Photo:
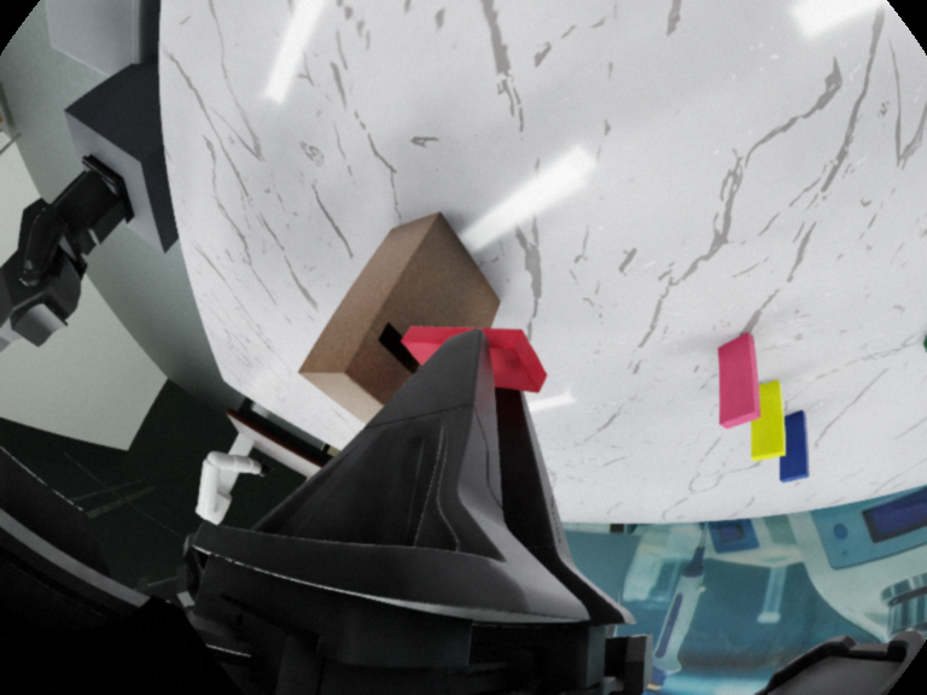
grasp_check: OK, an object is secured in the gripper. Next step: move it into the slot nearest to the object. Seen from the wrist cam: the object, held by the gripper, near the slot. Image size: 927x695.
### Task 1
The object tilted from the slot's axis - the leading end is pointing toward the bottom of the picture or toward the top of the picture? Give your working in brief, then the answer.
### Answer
Leading end at [421, 352]
30 mm back along its center line: [491, 359]
If it were straight, that would be at [496, 349]
The difference has a component of 9.5 px toward the bottom of the picture
At about 3.45 px/mm, that's 9.5 / 3.45 = 2.8 mm
Its rear end leans asin(2.8 / 30) = 5° that way, so its leading end points toward the top of the picture
Answer: Up

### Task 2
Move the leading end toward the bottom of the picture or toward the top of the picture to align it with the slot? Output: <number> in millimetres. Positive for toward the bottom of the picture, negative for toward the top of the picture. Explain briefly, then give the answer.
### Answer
Leading end at [421, 352], slot at [401, 349]
Gap along the axis ≈ 11.4 mm
Pushed straight in, it lands at [398, 353]
Its miss has a component of 4.1 px toward the bottom of the picture
Scale that way ≈ 2.76 px/mm
Offset = 4.1 / 2.76 = 1.5 mm
Answer: -1.5

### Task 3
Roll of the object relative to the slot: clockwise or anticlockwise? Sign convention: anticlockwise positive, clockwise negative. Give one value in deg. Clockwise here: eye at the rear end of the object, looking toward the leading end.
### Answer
-4

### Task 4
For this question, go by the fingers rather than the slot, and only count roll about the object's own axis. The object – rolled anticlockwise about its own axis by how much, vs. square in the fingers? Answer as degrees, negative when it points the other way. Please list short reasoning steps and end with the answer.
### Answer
Across its leading end, its midline runs from [416, 360] to [426, 345]
Square in the fingers, that would run from [416, 360] to [425, 344]
So it's rolled about 2° clockwise
Answer: -2

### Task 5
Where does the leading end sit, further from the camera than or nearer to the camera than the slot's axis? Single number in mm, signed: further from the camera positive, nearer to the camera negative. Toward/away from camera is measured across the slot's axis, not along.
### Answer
-1.7

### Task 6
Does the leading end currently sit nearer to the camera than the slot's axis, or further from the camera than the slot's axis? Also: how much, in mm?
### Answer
1.7 mm nearer

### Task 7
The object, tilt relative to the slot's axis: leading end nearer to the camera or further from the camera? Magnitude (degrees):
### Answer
5 degrees further
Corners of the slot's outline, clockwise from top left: [388, 321], [422, 357], [413, 375], [377, 340]
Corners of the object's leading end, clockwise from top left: [410, 325], [440, 363], [431, 377], [399, 340]
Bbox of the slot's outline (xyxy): [377, 321, 422, 375]
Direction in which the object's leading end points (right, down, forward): [-0.75, -0.05, 0.66]
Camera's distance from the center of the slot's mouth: 13.8 cm
